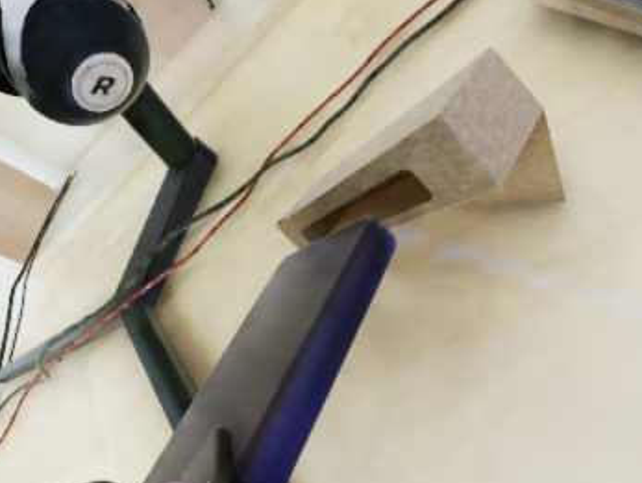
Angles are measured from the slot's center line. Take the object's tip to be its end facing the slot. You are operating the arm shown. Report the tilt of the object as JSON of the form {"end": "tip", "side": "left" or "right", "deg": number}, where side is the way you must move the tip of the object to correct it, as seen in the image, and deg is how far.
{"end": "tip", "side": "right", "deg": 8}
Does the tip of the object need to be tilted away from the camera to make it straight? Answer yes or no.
yes
